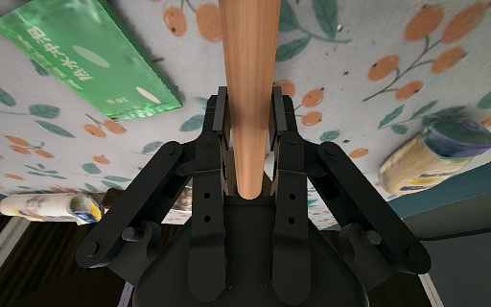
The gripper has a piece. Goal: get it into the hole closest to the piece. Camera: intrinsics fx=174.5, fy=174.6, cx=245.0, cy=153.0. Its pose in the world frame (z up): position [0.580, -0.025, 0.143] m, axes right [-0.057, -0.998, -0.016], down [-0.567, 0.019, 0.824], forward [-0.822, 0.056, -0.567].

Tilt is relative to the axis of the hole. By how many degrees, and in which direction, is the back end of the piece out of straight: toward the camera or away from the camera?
7°, away from the camera

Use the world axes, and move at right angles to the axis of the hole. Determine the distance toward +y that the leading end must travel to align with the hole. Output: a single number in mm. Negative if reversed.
1.8

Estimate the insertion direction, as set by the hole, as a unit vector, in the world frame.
[-1.00, 0.00, 0.00]

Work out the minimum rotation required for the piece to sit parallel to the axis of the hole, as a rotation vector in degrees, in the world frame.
[0, -8, 2]

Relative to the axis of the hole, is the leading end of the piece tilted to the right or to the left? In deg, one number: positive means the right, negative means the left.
-3

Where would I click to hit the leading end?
[249, 188]

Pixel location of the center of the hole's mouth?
[247, 190]

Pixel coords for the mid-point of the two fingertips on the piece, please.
[249, 104]

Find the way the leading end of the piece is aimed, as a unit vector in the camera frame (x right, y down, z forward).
[0.02, 0.67, 0.74]

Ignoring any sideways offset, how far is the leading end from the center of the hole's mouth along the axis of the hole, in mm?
Unclear at this size: about 0 to 16 mm. A closer look would help.

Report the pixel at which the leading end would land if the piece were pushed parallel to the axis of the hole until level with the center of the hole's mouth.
[249, 190]
